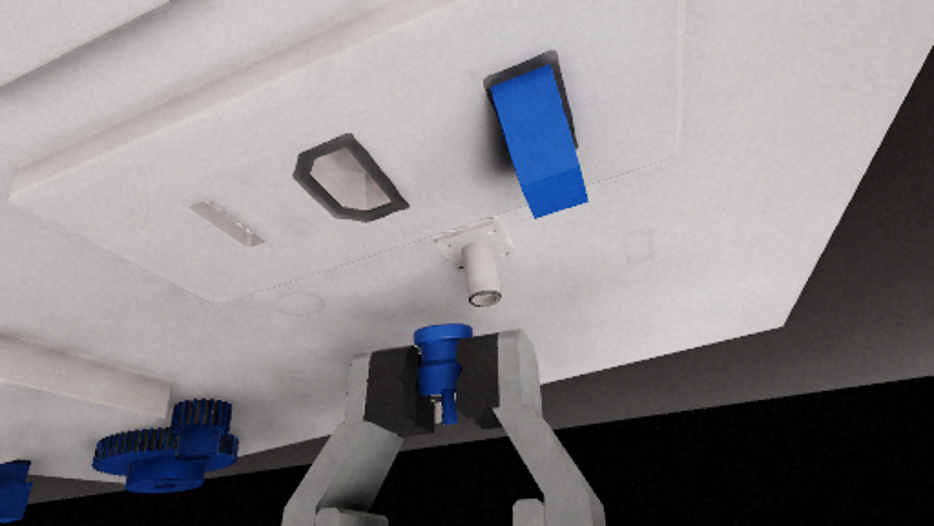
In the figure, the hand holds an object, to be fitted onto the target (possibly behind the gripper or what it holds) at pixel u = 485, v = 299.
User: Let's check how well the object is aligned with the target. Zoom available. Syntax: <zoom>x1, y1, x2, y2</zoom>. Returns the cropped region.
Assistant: <zoom>340, 270, 530, 460</zoom>
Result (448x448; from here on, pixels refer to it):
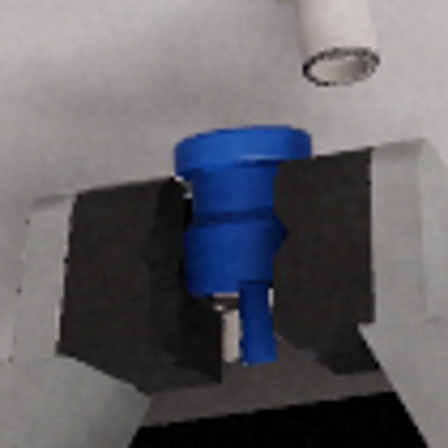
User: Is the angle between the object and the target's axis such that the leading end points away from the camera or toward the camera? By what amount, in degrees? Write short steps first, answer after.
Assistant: If it were straight, the object would be seen about 66° from end-on
It's seen about 80° from end-on
Its tail end leans 80 - 66 = 14° away from the camera, so its leading end points toward the camera
Answer: 14° toward
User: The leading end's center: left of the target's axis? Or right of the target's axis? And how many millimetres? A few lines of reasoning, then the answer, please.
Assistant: Leading end at (242, 139), target at (341, 69)
Gap along the axis ≈ 6.5 mm
Pushed straight on, it lands at (235, 83)
Its miss has a component of 107.1 px left
Scale that way ≈ 9.31 px/mm
Offset = 107.1 / 9.31 = 11.5 mm
Answer: 11.5 mm left
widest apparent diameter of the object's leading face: 140 px
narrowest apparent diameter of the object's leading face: 25 px
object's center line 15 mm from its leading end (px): (253, 288)
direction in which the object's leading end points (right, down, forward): [-0.09, -0.95, 0.30]
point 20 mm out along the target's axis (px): (372, 250)
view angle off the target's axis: 64°
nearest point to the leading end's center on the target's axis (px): (351, 125)
